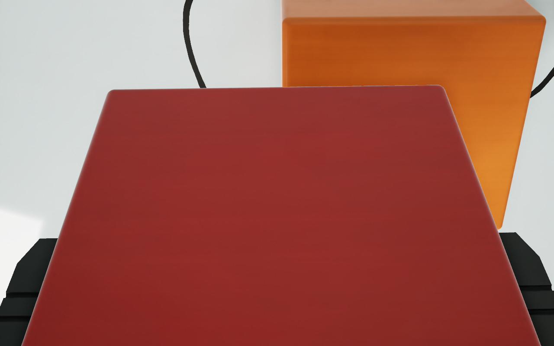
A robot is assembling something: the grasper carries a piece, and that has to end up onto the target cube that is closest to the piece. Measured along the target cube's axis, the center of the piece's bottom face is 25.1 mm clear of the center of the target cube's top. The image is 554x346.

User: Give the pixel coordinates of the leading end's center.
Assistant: (277, 205)

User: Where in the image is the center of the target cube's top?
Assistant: (403, 136)

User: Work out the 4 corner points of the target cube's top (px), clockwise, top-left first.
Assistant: (281, 20), (549, 18), (503, 233), (282, 234)

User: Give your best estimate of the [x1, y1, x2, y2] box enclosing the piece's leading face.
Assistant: [106, 81, 445, 297]

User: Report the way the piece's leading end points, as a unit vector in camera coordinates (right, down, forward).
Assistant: [-0.01, -0.65, 0.76]

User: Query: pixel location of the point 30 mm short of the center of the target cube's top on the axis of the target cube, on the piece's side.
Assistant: (433, 220)

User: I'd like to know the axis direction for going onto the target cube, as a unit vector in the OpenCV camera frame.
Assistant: [0.00, -0.51, 0.86]

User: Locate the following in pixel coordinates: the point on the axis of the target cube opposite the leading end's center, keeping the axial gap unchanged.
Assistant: (427, 204)

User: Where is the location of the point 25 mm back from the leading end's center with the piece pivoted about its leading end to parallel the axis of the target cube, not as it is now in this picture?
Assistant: (277, 304)

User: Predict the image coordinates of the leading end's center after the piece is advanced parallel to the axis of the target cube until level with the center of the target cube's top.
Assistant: (277, 138)

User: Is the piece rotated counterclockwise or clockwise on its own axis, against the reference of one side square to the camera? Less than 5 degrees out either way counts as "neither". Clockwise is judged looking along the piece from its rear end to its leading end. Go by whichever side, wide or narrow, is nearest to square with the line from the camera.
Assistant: neither

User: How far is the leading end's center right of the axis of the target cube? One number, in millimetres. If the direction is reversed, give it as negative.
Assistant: -25

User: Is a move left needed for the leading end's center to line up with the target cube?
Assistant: No

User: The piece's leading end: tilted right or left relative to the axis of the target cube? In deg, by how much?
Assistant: Right, 1 degree

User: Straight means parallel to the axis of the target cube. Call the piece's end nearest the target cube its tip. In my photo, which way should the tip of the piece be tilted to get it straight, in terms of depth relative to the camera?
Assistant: Away from the camera

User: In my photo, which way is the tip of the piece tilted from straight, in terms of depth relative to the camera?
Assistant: Toward the camera

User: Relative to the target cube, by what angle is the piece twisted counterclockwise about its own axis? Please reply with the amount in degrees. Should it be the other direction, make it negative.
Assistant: 0
